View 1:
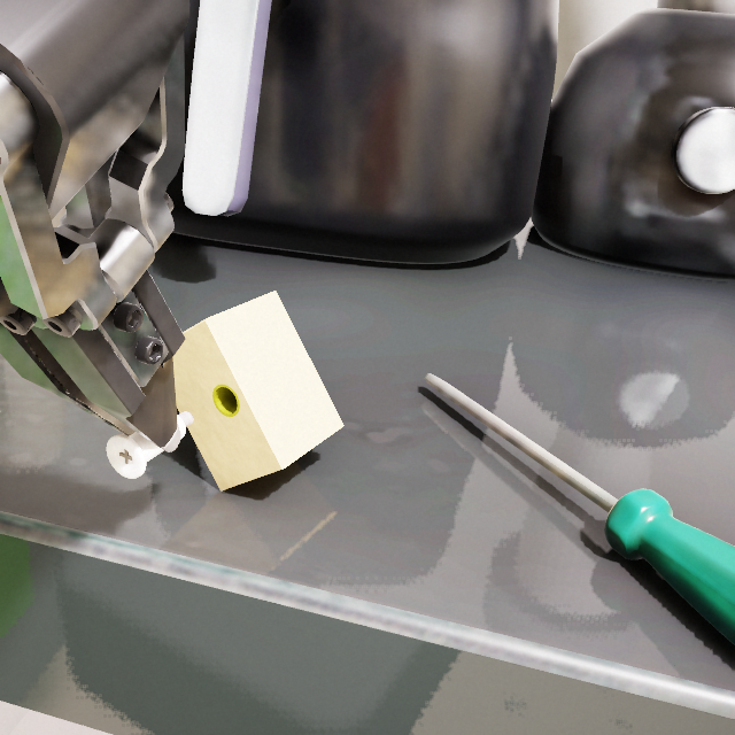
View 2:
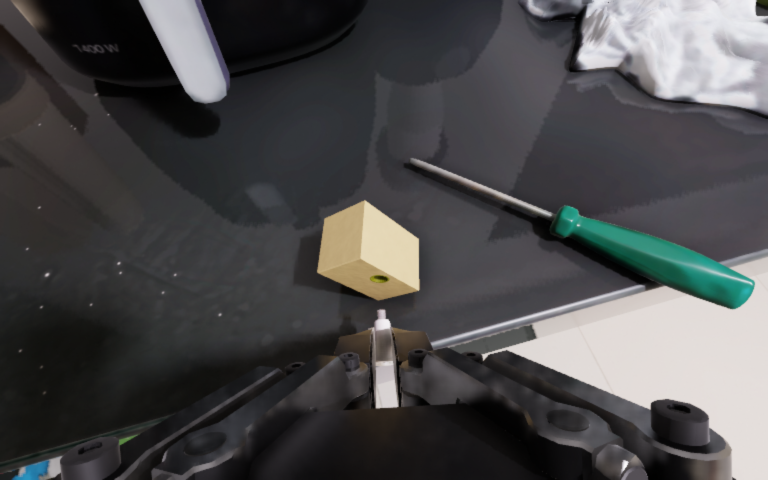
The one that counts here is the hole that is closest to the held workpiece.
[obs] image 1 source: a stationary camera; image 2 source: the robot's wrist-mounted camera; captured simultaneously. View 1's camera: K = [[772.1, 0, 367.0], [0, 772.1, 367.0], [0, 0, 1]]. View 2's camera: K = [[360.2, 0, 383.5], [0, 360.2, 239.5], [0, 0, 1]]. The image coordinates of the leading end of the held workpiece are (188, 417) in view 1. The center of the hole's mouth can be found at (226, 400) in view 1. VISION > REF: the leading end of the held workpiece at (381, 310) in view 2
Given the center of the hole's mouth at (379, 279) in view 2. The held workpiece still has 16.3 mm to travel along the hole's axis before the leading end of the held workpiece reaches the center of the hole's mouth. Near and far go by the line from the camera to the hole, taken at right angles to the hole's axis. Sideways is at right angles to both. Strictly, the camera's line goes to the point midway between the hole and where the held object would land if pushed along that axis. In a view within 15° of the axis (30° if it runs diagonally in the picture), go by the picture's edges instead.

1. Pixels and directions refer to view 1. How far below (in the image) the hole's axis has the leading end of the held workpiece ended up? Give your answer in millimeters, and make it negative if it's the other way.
-0.9
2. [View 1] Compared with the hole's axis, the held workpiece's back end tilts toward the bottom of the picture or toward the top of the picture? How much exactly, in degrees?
Down, 3°
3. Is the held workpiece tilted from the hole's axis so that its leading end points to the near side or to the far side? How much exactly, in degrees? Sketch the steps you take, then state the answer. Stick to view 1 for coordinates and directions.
If it were straight, the held workpiece would be seen about 51° from end-on
It's seen about 47° from end-on
Its back end leans 51 - 47 = 4° to the near side, so its leading end points to the far side
Answer: Far side, 4°
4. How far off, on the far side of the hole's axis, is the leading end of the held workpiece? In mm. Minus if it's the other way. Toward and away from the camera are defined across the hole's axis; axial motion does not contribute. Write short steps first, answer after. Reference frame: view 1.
View 1: leading end at (188, 417), hole at (226, 400)
View 2: leading end at (381, 310), hole at (379, 279)
Let g be the gap along the axis, d the offset away from view 1's camera, and s the offset downward in view 1
s ≈ -0.9 mm
In view 1 it looks 10.2 mm out along the axis: 0.74 g + 0.67 d = 10.2
In view 2 it looks 1.4 mm across the axis (right is positive): -0.74 d + 0.67 s = 1.4
Solving: g = 16.2 mm, d = -2.7 mm
Answer: -2.7
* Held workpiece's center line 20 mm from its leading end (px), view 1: (134, 451)
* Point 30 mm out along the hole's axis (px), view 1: (143, 445)
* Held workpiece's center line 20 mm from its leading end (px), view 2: (383, 355)
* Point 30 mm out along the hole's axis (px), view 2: (376, 341)
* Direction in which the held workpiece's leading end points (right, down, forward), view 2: [-0.06, -0.87, 0.49]
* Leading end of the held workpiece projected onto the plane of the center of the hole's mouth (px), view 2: (382, 277)
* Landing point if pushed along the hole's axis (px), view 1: (230, 394)
